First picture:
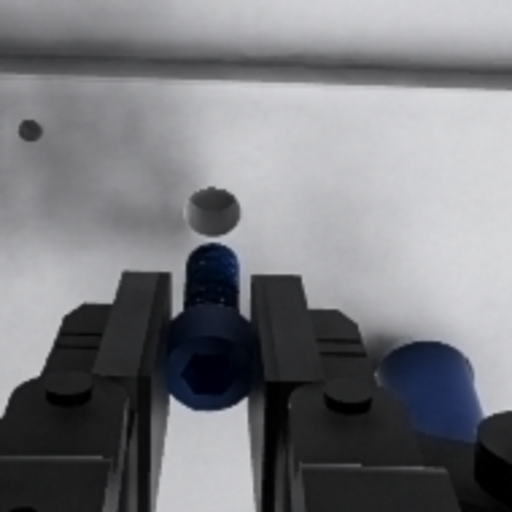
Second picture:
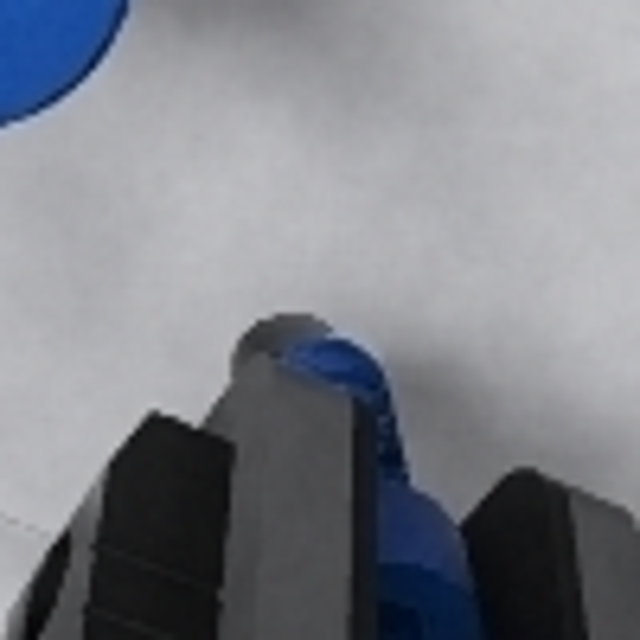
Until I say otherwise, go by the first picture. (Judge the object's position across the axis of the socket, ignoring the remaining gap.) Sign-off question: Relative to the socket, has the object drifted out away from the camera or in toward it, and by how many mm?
Out away from the camera, 4.4 mm
